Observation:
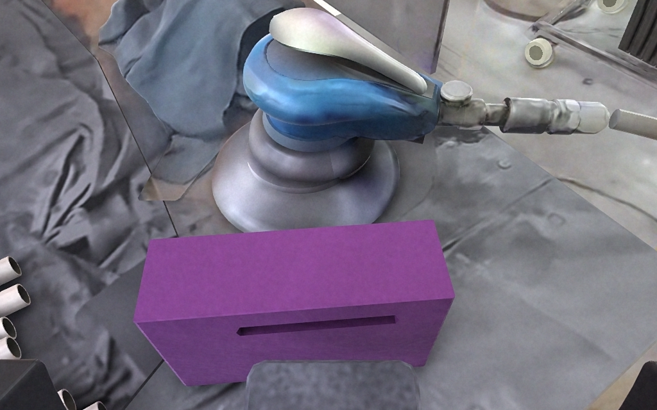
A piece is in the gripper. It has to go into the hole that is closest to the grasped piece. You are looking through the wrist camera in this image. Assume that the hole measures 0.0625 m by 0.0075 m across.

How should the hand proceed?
Tilt the piece's rear end 5° to the right and 3° nearer to the camera, pivoting on its leading end. Shift the piece 4 mm to the left and 2 mm further from the camera. Then guide it straight in.
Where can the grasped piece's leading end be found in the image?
[332, 359]
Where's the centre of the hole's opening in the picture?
[318, 325]
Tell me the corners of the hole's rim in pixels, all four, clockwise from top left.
[234, 328], [399, 314], [397, 323], [237, 336]
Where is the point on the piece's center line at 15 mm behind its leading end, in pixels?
[332, 404]
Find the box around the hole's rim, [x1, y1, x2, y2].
[234, 314, 399, 336]
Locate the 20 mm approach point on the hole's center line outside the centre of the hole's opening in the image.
[322, 378]
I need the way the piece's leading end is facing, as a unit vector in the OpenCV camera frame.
[0.00, -0.81, 0.58]
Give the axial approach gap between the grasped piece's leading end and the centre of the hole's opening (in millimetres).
14 mm
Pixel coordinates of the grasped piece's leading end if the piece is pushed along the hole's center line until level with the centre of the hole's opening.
[329, 322]
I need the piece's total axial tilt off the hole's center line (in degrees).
6°
